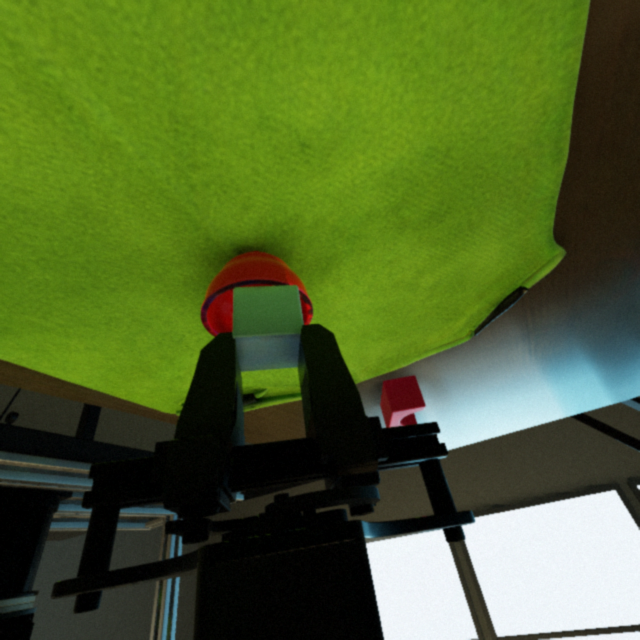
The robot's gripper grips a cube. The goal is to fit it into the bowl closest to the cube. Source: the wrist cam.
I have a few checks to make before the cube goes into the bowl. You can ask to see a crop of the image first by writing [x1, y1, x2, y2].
[130, 180, 350, 400]
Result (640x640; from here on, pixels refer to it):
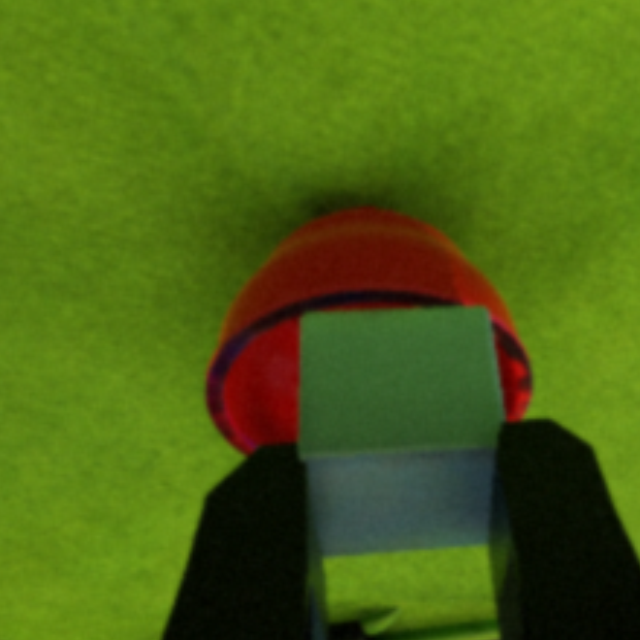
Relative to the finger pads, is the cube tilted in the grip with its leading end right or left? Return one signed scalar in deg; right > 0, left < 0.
0
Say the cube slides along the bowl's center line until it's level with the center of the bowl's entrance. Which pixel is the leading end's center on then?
[397, 358]
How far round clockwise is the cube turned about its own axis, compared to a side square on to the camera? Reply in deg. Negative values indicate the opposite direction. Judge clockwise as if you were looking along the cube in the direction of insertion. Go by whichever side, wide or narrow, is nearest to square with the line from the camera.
1
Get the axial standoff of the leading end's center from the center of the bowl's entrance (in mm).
1 mm
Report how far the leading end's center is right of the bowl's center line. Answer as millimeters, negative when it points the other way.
4
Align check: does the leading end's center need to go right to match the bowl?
No
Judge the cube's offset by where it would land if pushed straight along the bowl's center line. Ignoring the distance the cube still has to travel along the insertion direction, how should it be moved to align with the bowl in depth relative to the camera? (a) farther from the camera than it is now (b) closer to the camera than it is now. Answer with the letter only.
a
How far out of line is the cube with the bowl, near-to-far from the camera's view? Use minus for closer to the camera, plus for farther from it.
-10 mm
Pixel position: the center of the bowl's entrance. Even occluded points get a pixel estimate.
[374, 402]
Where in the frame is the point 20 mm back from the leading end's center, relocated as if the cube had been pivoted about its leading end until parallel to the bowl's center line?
[406, 485]
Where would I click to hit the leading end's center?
[398, 364]
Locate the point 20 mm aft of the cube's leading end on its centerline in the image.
[406, 483]
